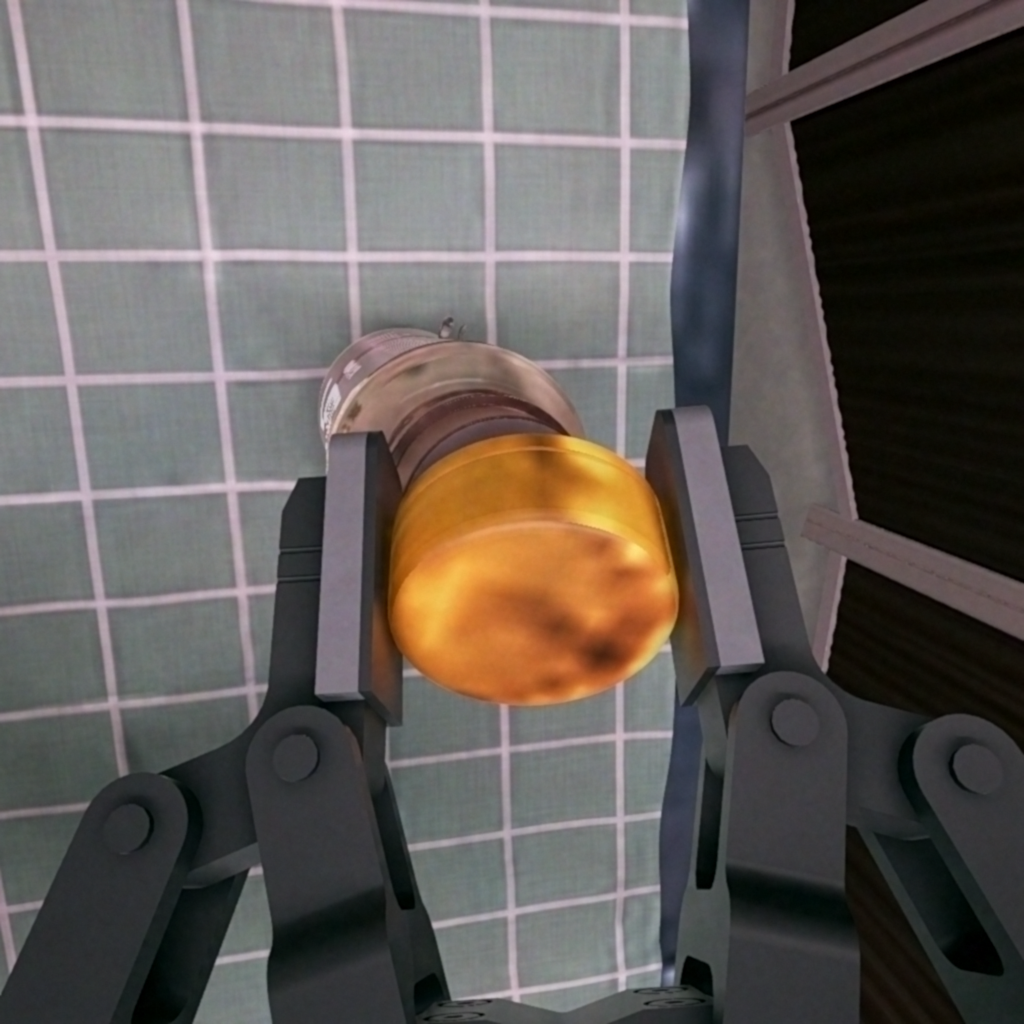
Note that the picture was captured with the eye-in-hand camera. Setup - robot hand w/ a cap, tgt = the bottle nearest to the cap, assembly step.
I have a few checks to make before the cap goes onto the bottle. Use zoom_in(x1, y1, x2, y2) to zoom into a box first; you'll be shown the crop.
zoom_in(310, 330, 700, 720)
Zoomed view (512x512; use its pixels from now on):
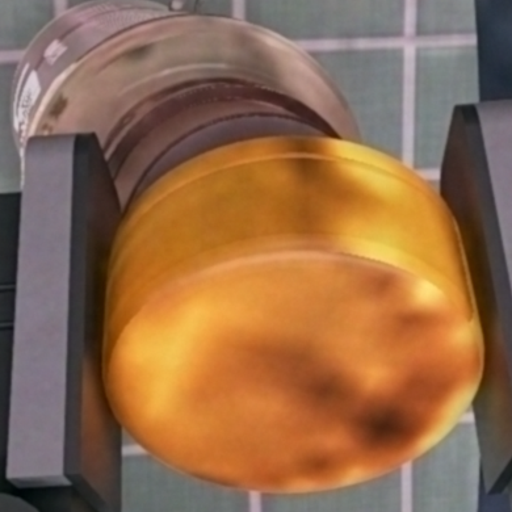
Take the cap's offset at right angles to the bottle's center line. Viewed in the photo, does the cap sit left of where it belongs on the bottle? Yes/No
No
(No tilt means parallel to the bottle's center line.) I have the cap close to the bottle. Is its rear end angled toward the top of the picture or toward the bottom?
Bottom
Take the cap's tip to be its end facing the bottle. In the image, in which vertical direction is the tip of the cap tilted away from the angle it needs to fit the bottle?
Up
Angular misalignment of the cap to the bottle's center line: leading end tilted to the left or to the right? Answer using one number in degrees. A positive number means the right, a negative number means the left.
8.8
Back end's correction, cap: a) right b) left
a
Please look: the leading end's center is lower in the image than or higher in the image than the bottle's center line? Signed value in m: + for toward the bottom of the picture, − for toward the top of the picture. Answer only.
-0.0003
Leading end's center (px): [286, 275]
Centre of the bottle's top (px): [256, 251]
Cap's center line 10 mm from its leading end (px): [291, 341]
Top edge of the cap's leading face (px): [292, 134]
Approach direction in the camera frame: [-0.22, -0.23, 0.95]
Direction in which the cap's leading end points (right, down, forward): [-0.04, -0.67, 0.74]
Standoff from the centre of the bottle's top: 0.0127 m
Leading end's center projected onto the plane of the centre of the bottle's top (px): [261, 248]
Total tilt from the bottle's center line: 30.3°
